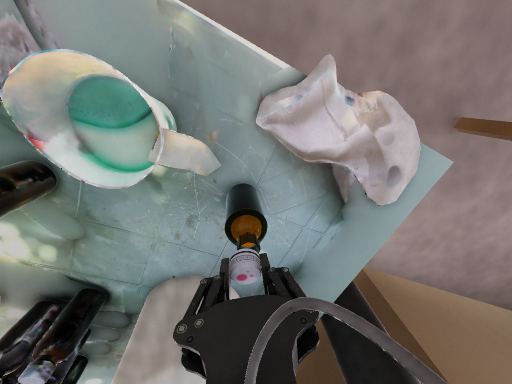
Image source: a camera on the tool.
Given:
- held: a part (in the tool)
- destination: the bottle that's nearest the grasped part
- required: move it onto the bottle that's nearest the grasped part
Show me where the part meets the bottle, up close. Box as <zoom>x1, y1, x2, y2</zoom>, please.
<zoom>200, 220, 300, 320</zoom>
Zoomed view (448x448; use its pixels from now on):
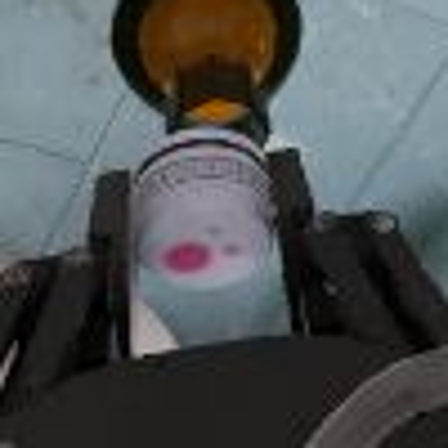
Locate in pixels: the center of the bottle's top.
[218, 136]
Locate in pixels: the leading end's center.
[200, 174]
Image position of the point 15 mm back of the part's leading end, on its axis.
[204, 234]
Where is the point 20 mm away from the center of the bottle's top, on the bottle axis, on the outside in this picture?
[226, 204]
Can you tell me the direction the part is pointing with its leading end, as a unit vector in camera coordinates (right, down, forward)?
[-0.11, -0.54, 0.84]
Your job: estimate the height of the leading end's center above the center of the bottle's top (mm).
7 mm
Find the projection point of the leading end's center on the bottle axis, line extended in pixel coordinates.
[221, 158]
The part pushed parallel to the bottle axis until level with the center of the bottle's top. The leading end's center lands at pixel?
[198, 151]
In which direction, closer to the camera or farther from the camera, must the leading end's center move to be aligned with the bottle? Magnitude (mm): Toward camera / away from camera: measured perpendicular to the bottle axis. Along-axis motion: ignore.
closer, 4 mm
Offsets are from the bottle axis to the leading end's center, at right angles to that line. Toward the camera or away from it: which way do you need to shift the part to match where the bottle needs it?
Toward
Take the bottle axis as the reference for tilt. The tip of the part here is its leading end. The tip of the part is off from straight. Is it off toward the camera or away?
toward
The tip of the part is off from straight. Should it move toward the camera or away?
away
